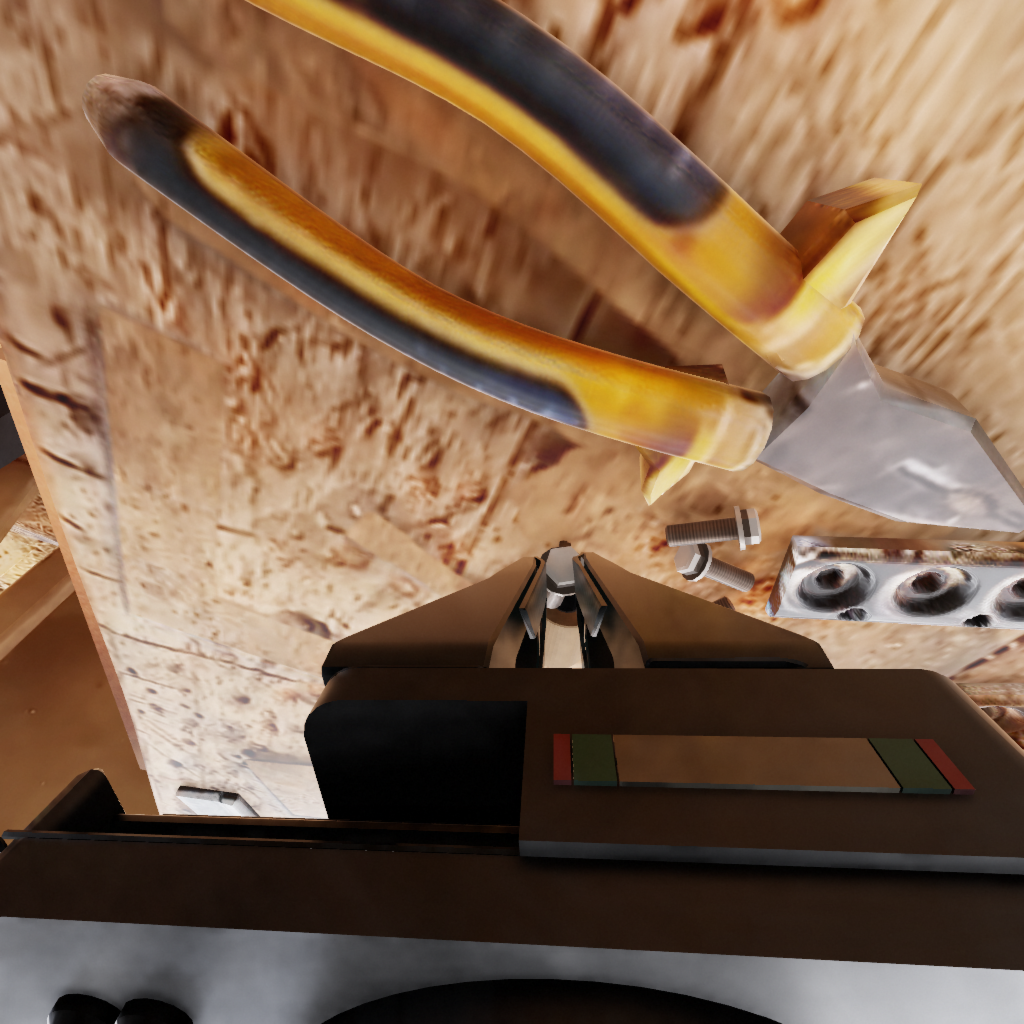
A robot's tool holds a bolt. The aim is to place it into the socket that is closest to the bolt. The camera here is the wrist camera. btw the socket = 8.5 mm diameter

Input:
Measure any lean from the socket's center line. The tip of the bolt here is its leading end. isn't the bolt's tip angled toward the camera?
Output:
no
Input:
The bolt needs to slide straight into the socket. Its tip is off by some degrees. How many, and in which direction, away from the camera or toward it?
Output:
20.4 degrees, away from the camera.
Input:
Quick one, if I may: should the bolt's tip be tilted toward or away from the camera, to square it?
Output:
Toward
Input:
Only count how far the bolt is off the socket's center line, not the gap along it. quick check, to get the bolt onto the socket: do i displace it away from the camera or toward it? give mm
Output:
away from the camera, 3.1 mm
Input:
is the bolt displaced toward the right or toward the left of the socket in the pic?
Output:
toward the left
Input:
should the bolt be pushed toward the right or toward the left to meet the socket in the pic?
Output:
toward the right
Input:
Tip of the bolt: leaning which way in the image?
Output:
Left
